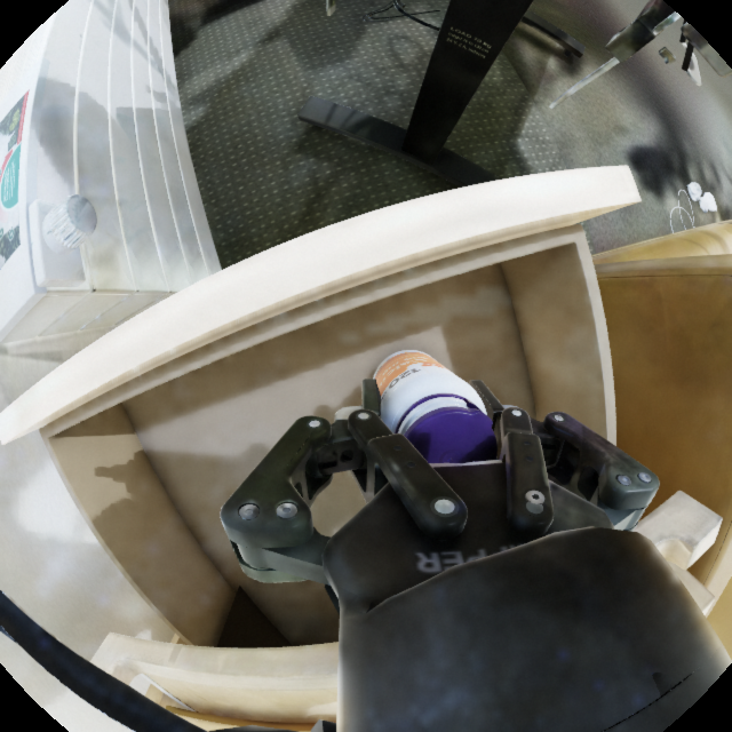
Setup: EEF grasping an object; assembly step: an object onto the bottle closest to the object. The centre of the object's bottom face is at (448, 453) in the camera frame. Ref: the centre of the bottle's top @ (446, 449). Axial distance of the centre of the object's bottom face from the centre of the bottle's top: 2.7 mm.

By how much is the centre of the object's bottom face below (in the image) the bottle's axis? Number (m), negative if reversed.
0.0005
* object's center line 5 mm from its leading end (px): (451, 459)
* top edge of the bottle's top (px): (450, 405)
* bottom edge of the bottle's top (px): (442, 488)
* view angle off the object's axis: 31°
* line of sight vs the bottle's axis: 30°
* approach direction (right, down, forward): [-0.03, -0.18, 0.98]
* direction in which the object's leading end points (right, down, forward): [-0.04, -0.17, 0.98]
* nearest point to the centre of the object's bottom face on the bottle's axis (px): (448, 452)
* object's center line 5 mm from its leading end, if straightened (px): (451, 459)
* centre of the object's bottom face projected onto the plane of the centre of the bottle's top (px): (446, 450)
